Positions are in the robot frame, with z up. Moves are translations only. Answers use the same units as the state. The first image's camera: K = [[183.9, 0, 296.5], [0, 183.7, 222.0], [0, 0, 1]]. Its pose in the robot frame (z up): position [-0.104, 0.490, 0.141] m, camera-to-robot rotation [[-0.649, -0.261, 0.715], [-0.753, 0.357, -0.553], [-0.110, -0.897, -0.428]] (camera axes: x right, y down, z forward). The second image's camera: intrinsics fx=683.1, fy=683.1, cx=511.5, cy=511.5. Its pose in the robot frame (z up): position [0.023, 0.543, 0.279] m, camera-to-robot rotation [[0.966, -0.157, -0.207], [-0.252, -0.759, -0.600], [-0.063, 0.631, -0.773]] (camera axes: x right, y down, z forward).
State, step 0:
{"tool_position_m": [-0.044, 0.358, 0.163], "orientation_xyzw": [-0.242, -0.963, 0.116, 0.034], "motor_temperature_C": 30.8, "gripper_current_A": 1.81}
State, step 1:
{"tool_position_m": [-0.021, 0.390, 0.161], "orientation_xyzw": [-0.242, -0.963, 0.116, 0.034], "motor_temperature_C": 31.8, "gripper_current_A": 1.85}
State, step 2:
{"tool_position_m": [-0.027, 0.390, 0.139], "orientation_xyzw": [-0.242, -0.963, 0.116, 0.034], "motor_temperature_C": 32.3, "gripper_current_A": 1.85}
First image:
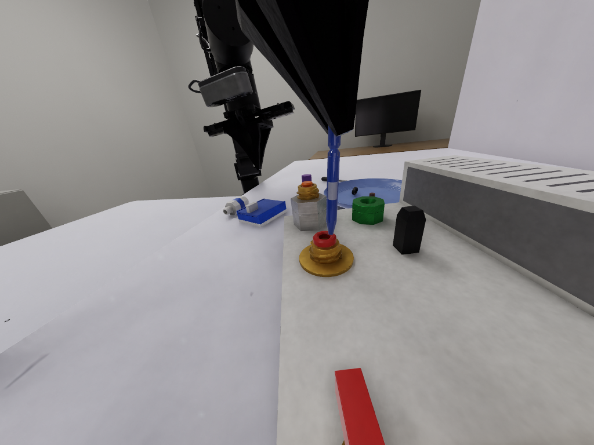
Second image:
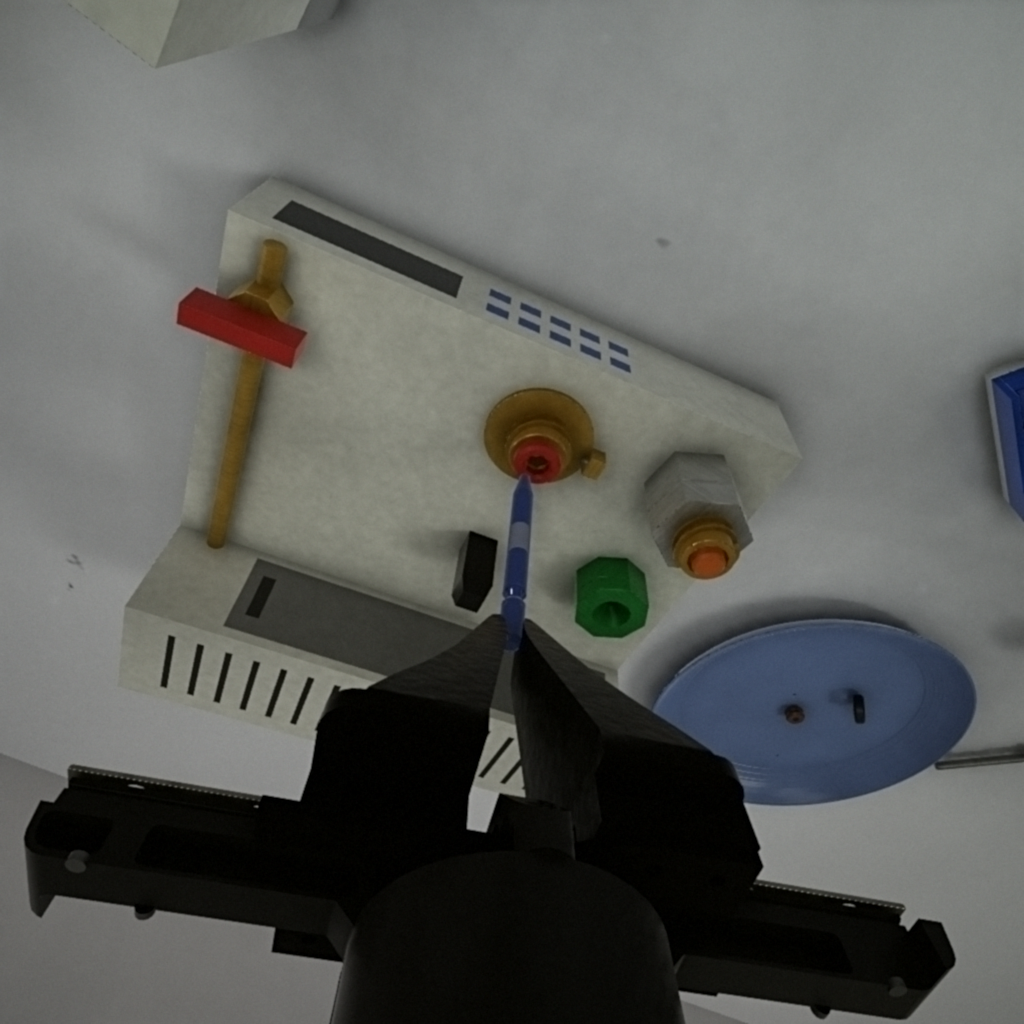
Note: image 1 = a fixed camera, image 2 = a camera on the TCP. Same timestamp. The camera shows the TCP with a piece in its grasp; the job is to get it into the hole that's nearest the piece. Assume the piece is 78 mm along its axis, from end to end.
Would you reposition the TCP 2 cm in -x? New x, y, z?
[-0.047, 0.390, 0.139]

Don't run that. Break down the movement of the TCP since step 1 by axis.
[-0.006, 0.000, -0.022]

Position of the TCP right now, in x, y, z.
[-0.027, 0.390, 0.139]
